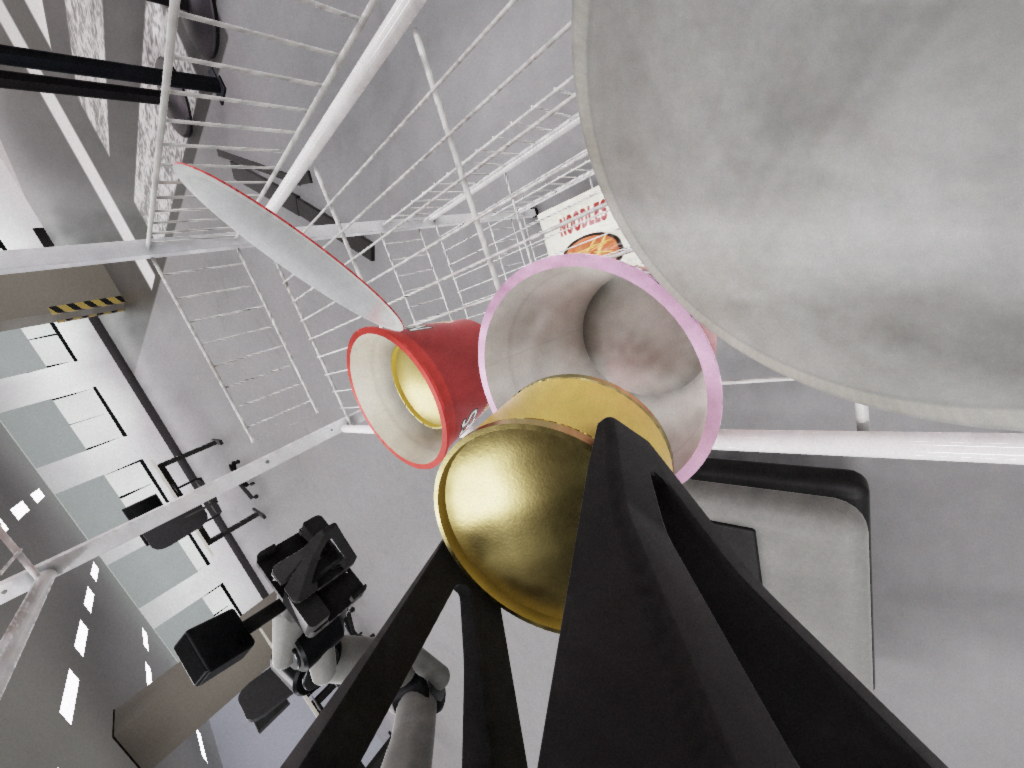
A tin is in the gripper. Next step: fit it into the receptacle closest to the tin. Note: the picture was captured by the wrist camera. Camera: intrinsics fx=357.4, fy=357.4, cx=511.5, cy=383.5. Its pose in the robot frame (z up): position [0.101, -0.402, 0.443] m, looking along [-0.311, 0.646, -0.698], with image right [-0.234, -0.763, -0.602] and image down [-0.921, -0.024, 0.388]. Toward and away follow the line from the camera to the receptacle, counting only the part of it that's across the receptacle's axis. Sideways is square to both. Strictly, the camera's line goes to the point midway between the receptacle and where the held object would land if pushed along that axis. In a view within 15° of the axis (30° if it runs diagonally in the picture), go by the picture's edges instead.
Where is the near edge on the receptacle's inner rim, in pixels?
x=657, y=299

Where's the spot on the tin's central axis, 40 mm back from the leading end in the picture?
x=536, y=537

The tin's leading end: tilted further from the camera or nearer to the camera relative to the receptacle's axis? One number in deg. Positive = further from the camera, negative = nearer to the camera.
14

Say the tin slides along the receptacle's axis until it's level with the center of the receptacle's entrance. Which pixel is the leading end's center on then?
x=593, y=439

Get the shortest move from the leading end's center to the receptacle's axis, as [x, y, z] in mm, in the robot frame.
[20.4, 3.9, 0.0]

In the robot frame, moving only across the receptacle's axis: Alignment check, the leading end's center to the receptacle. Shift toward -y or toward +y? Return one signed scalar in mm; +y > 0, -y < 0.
4

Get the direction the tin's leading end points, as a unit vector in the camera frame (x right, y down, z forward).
[0.40, -0.31, 0.86]

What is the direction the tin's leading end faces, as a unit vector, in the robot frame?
[-0.08, 0.25, -0.96]

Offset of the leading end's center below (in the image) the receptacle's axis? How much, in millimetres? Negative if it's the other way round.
18

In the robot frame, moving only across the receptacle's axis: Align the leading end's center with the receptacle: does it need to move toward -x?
No

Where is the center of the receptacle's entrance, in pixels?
x=574, y=389

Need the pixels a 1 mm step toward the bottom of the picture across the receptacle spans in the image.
2.8

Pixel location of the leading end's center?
x=576, y=459
